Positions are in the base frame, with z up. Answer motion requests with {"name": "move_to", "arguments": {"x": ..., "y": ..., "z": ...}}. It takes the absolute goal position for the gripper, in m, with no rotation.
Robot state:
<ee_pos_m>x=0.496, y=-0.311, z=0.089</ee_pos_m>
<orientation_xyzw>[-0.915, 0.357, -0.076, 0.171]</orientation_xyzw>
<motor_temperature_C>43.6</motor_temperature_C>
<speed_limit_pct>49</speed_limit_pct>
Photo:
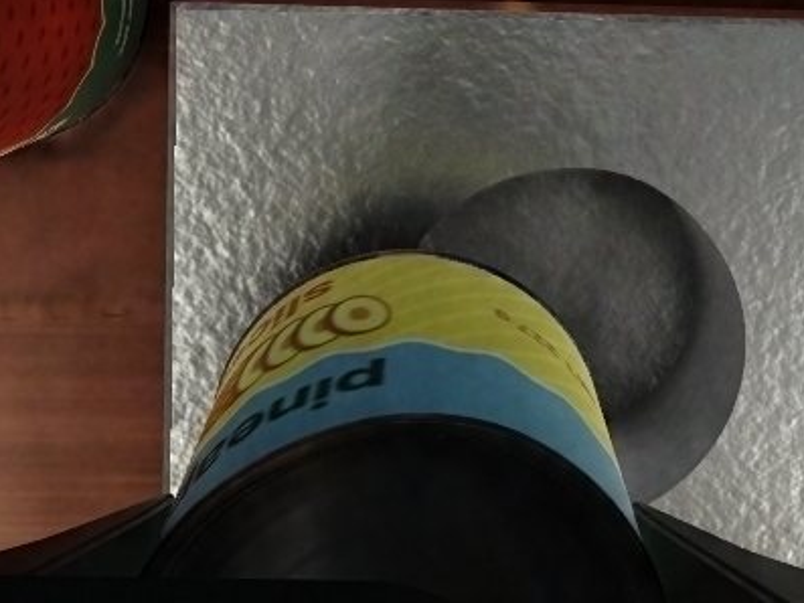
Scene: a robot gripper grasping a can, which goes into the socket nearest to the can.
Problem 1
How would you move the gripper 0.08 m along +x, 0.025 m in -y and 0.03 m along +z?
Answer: {"name": "move_to", "arguments": {"x": 0.576, "y": -0.336, "z": 0.119}}

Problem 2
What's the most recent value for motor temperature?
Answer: 43.6 C
